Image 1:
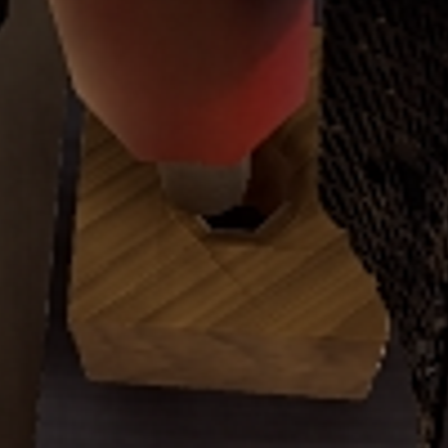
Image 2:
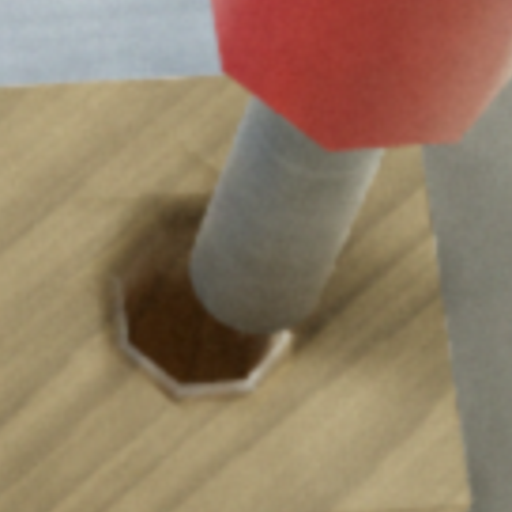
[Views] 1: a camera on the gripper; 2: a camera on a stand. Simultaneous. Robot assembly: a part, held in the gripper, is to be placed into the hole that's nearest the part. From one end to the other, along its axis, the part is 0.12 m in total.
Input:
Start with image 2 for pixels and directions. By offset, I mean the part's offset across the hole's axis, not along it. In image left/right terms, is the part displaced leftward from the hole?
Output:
No

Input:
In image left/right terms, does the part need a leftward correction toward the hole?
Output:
Yes

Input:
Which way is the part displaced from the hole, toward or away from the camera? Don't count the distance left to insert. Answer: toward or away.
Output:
away
